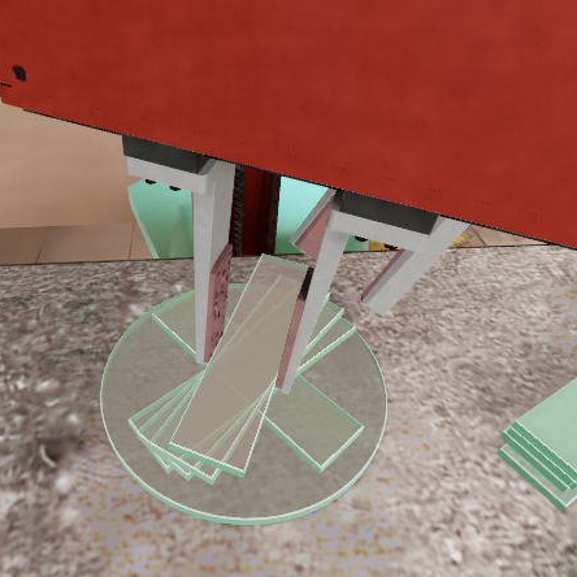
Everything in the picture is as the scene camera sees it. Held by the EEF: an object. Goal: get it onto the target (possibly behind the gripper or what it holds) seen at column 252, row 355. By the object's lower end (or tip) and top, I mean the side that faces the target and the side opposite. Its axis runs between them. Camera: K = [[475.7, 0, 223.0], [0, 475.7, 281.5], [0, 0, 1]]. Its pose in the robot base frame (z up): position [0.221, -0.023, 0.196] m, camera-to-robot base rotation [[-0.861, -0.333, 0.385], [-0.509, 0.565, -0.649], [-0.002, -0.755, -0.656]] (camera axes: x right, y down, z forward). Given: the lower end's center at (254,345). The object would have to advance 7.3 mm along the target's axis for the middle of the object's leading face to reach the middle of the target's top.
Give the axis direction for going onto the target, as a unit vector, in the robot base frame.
[0.00, 0.00, -1.00]
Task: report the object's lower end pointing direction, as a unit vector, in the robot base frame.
[0.08, 0.01, -1.00]
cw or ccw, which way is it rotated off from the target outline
ccw
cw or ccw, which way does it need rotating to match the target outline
cw
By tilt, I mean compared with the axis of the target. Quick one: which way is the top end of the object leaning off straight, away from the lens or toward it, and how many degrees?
Toward the lens, 2°
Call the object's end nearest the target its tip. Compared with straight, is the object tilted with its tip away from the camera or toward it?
It's tilted with its tip away from the camera.
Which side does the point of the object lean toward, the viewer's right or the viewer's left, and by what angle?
The viewer's left, 4°
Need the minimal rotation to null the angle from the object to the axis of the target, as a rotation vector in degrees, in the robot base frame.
[0, 5, 0]
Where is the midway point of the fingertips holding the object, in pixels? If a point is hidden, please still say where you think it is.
(248,359)
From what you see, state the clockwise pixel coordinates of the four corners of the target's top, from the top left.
(279,273), (330,291), (212,480), (147,442)
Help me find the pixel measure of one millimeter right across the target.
2.1
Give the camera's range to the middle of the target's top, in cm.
22.6 cm
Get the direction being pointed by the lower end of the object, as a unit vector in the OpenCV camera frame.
[-0.07, 0.73, 0.68]
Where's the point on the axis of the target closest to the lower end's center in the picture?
(253,345)
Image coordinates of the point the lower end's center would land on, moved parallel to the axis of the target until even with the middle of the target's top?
(253,356)
